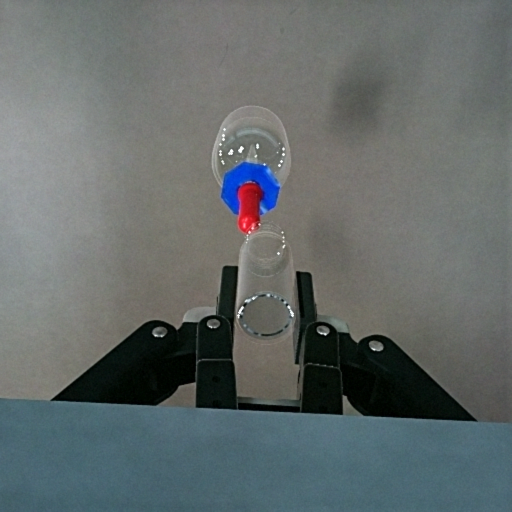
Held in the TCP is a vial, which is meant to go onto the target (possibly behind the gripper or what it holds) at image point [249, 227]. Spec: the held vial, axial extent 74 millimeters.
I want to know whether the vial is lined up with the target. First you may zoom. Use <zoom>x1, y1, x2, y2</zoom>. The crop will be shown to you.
<zoom>210, 210, 310, 310</zoom>
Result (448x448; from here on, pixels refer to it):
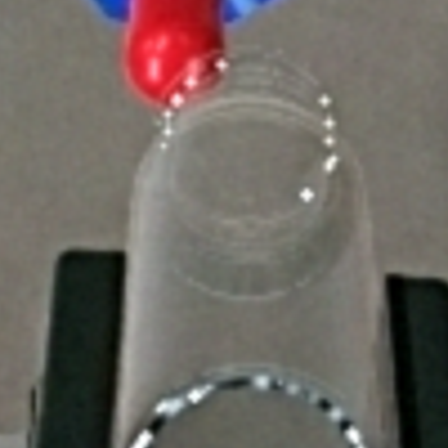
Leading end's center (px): (248, 130)
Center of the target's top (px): (174, 78)
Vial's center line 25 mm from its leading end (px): (249, 231)
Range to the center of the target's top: 25.4 cm
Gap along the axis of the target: 6.3 mm
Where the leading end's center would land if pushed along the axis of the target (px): (248, 104)
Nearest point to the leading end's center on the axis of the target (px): (173, 104)
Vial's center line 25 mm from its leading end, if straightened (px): (250, 246)

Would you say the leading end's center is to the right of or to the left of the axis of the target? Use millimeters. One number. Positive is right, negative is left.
9.1

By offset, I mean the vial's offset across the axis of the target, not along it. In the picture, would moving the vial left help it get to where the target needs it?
Yes

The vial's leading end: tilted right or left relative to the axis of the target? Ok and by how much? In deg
0°

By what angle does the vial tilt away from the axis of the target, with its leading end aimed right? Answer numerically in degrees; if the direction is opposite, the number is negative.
0

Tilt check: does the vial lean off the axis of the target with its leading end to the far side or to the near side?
Far side

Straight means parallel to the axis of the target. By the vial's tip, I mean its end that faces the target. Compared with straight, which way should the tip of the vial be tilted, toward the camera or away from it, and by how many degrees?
Toward the camera, 4°
